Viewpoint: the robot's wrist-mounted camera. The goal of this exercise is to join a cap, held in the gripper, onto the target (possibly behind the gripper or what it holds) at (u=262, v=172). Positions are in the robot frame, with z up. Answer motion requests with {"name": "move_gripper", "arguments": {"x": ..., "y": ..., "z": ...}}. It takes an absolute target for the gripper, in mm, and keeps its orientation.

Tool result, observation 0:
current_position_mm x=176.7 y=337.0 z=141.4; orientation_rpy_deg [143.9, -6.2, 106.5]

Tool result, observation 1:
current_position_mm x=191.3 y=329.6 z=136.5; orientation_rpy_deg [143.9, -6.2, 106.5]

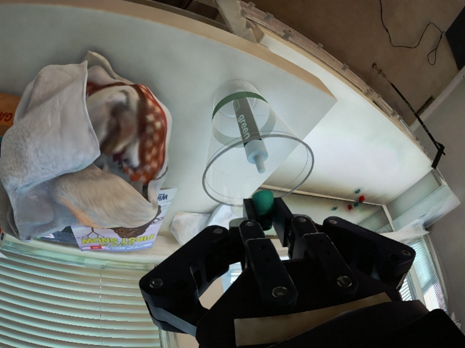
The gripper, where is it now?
x=191.3 y=329.6 z=136.5
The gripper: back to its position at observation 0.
{"name": "move_gripper", "arguments": {"x": 176.7, "y": 337.0, "z": 141.4}}
